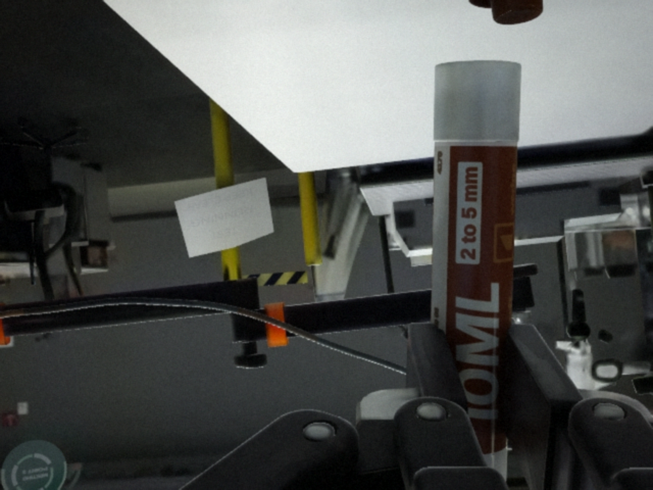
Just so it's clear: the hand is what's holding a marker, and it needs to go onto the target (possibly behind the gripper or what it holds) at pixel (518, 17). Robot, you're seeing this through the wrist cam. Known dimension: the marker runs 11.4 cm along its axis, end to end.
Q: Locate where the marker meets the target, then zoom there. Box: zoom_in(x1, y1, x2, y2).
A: zoom_in(290, 0, 600, 310)
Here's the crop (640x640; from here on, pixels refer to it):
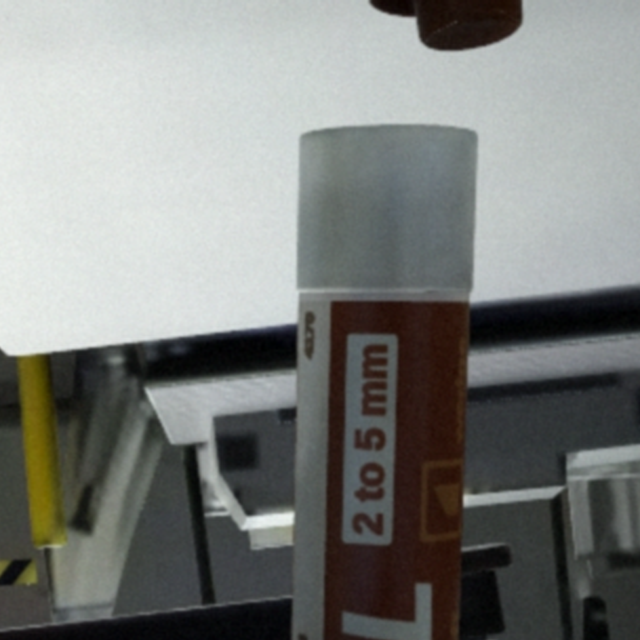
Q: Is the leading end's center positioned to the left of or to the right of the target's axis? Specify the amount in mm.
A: 9.1 mm left
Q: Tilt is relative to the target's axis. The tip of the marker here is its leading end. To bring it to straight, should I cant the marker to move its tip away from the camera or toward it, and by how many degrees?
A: Tip away from the camera, 8°
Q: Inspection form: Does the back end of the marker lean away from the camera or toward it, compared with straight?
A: The back end leans 8° away from the camera.
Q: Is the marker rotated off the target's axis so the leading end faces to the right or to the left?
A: right
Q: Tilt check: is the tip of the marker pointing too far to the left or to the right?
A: right
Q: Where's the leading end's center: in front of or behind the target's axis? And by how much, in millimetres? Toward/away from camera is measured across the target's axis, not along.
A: 3.4 mm behind
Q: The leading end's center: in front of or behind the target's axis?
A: behind
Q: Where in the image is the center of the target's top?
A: (471, 35)
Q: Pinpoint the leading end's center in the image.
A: (387, 133)
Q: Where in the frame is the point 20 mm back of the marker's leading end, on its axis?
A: (382, 332)
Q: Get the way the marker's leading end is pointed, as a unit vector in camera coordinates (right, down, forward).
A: [0.00, -0.99, -0.12]
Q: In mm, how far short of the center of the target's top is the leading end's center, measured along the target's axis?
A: 7.4 mm
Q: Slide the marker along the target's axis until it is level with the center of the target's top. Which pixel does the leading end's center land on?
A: (379, 62)
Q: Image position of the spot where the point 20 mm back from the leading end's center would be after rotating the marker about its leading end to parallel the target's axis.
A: (409, 328)
